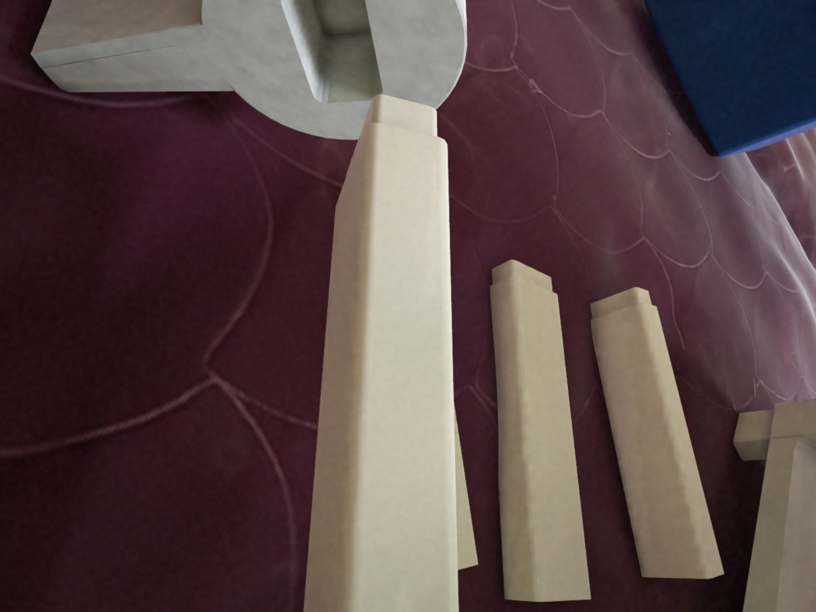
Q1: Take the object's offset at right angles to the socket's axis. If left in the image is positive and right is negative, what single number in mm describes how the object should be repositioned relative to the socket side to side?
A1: +16 mm
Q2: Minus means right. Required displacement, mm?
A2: 16 mm
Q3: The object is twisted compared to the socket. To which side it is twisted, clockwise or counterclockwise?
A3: Clockwise
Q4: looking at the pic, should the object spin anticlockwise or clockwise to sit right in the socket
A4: anticlockwise
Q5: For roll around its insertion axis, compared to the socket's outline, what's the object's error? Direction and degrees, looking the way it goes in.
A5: Clockwise 24.2°
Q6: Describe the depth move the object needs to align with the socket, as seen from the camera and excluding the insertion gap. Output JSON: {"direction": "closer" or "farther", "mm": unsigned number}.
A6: {"direction": "farther", "mm": 6}
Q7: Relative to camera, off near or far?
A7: Near
